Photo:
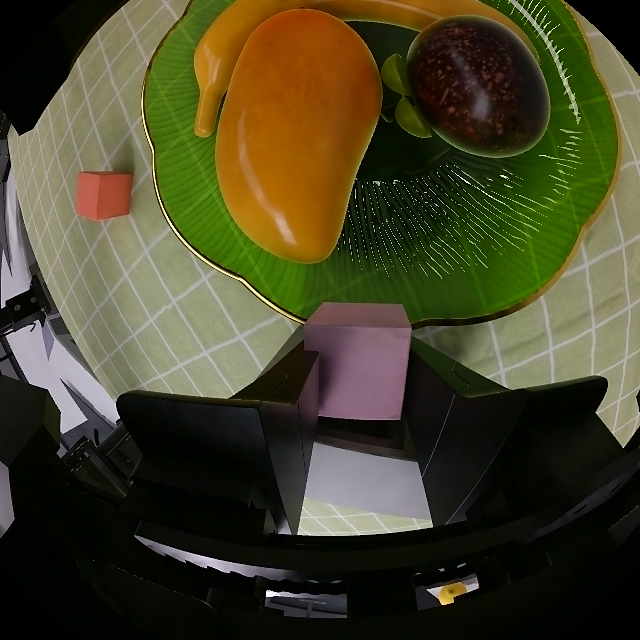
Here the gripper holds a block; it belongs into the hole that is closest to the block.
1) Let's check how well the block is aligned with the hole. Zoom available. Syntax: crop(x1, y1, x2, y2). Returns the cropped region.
crop(240, 250, 480, 490)
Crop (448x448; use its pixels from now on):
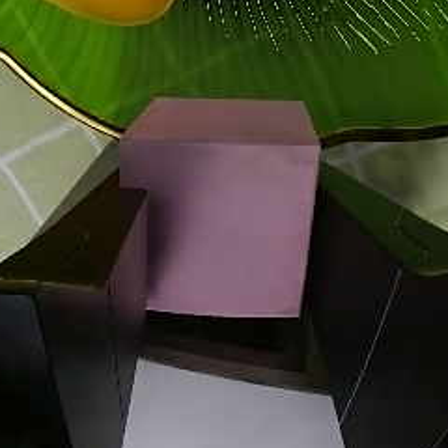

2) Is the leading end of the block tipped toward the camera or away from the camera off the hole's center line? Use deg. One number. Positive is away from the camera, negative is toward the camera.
-8

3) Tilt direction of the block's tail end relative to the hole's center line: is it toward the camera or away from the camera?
Away

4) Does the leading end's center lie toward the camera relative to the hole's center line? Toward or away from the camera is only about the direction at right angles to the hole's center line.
Yes

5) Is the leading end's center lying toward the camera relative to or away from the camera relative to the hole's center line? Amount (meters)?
0.0030 m toward

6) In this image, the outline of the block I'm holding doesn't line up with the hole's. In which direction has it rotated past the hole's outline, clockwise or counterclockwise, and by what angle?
Counterclockwise, 3°.

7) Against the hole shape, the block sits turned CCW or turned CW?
CCW

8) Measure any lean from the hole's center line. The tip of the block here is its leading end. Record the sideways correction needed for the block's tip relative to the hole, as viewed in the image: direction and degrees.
Left, 7°

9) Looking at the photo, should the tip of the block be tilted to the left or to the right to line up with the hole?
To the left.
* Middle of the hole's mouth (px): (216,283)
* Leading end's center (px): (219,270)
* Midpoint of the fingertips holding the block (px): (210,172)
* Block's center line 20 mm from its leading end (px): (222,183)
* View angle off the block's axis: 59°
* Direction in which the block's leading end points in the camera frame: [0.03, 0.96, 0.26]
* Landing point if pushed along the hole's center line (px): (215,291)
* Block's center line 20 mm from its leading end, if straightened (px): (233,191)
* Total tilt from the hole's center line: 11°
